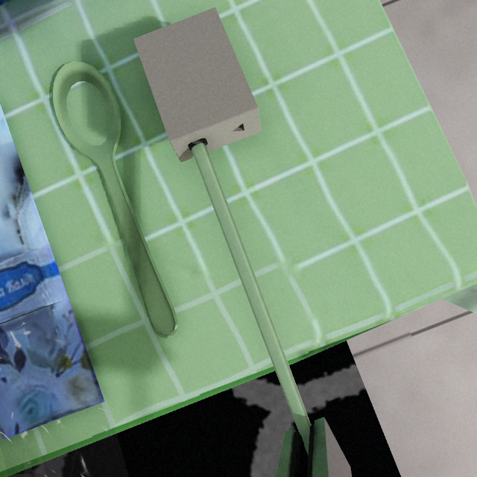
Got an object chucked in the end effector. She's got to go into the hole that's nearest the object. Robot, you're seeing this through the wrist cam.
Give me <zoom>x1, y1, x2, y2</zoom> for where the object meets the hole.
<zoom>150, 100, 250, 200</zoom>
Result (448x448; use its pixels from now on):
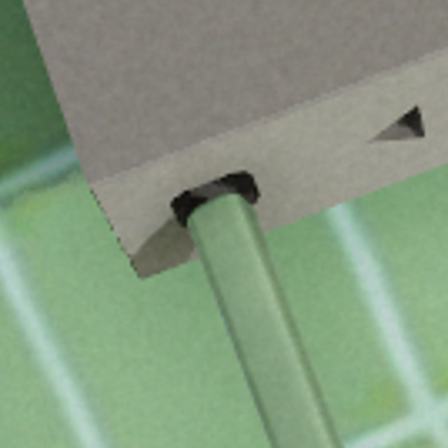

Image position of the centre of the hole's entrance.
[215, 200]

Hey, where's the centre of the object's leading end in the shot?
[217, 209]

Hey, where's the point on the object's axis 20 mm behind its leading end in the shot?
[277, 366]

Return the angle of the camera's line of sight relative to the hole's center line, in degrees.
61°

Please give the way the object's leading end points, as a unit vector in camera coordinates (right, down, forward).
[-0.34, -0.88, 0.35]

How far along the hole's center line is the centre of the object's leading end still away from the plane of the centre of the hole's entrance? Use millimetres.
1.2 mm

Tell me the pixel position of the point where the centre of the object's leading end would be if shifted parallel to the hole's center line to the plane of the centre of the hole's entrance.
[214, 199]

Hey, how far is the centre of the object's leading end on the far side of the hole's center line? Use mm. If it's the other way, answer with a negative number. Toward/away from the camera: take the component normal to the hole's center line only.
-0.3

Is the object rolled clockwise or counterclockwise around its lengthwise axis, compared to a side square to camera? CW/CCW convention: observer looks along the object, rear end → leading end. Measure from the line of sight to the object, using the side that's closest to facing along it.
Counterclockwise

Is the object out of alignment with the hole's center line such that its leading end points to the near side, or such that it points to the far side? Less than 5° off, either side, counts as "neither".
neither

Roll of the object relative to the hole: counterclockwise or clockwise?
Counterclockwise

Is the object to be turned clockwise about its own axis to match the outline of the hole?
Yes

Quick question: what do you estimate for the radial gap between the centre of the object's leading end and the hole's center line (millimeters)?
0.3 mm
